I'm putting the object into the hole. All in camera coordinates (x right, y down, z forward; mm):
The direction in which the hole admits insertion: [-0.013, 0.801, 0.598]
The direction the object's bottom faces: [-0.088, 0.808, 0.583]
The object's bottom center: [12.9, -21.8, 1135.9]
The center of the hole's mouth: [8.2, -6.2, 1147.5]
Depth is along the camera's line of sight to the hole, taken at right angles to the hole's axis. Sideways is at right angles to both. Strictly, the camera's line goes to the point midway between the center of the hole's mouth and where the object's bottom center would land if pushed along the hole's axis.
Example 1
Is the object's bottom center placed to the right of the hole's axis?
Yes
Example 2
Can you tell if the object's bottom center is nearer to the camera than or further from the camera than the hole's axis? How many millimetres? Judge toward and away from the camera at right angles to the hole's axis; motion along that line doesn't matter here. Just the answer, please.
0 mm
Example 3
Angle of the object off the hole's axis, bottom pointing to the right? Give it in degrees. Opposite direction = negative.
-4
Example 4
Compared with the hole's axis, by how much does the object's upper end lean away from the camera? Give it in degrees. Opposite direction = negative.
1
